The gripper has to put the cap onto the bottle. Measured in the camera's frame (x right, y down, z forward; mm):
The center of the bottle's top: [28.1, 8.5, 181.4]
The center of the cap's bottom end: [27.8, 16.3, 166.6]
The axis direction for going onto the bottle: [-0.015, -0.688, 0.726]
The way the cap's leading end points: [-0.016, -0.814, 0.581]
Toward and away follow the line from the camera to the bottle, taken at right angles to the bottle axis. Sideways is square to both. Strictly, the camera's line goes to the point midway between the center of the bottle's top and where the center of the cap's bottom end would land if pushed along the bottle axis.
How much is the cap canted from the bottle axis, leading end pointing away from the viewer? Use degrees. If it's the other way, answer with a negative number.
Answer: -11
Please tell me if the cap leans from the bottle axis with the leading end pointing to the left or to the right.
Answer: Right
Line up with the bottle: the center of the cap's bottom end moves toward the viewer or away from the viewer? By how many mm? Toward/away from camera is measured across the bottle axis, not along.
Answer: 4.5 mm away
